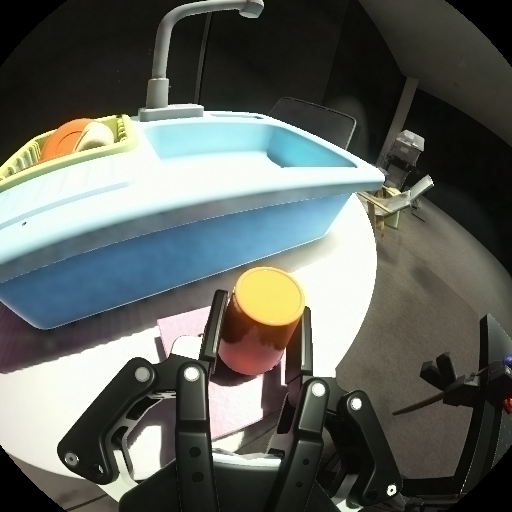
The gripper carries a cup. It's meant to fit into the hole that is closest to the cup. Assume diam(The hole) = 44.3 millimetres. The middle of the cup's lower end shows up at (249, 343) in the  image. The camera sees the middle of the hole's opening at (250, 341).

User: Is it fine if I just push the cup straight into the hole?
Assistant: Not yet. Move the cup 2.4 mm away from the camera. Then push it straight in.
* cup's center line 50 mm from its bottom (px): (269, 297)
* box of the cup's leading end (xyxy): [216, 315, 281, 375]
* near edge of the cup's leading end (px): (238, 372)
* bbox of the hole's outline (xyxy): [214, 311, 284, 375]
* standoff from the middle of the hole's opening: 1.3 mm
